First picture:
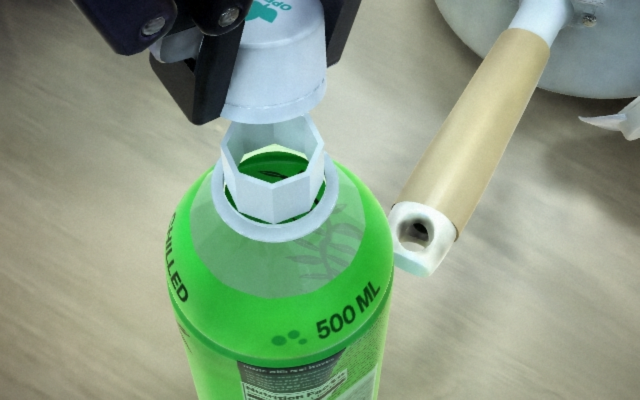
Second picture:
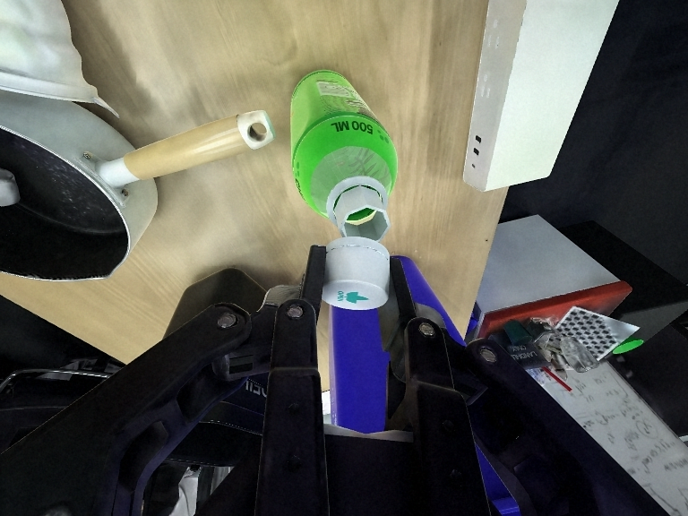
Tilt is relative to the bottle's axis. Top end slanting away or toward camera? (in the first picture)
away

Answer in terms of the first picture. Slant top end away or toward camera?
toward

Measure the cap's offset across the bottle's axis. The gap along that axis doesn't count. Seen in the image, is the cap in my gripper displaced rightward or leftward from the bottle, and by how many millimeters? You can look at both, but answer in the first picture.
Leftward, 1 mm

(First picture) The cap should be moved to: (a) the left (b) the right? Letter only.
b

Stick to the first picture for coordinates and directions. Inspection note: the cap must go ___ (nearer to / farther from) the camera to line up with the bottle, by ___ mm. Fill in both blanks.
Nearer to, 10 mm
